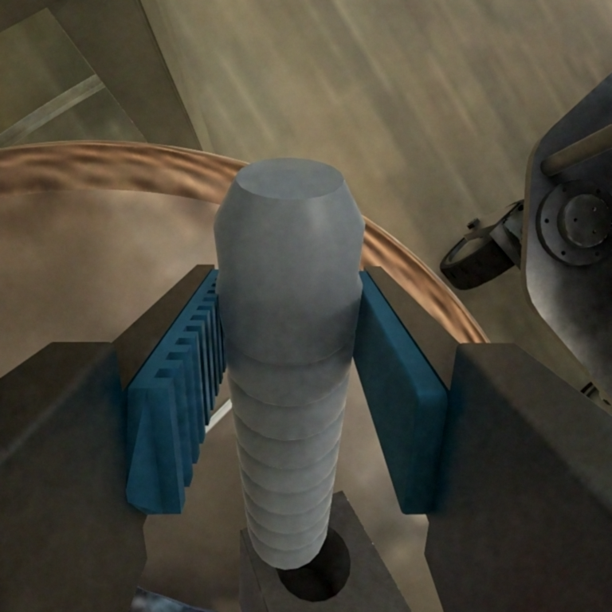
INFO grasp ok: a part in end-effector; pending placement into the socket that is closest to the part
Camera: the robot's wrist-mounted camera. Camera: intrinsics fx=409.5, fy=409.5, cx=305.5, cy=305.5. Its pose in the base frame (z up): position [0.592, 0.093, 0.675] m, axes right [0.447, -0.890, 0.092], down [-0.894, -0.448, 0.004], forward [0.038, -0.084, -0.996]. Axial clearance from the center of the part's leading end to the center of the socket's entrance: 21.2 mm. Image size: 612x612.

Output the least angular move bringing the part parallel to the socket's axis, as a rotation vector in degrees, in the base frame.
[-1, 7, -3]
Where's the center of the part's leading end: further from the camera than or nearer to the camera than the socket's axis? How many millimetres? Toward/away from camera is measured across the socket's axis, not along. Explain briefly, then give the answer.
Leading end at (288, 527), socket at (313, 558)
Gap along the axis ≈ 21.2 mm
Pushed straight in, it lands at (283, 559)
Its miss has a component of 7.4 px nearer to the camera
Scale that way ≈ 2.92 px/mm
Offset = 7.4 / 2.92 = 2.5 mm
=> nearer, 2.5 mm
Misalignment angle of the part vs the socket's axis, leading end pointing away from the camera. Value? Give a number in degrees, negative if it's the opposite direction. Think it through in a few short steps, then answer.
Leading end at (288, 527)
50 mm back along its center line: (288, 441)
If it were straight, that would be at (301, 422)
The difference has a component of 19.4 px nearer to the camera
At about 3.05 px/mm, that's 19.4 / 3.05 = 6.4 mm
Its back end leans asin(6.4 / 50) = 7° that way, so its leading end points further from the camera
=> 7
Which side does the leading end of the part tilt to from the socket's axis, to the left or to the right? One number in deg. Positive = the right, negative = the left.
3
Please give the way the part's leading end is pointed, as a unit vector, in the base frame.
[-0.68, -0.37, -0.63]
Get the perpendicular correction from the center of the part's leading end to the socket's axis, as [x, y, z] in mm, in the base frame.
[4.4, -9.6, -0.3]
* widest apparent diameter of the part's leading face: 81 px
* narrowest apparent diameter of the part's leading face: 76 px
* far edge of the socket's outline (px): (317, 521)
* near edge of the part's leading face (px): (280, 569)
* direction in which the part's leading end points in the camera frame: [-0.03, 0.78, 0.63]
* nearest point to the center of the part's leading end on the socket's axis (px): (319, 525)
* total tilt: 8°
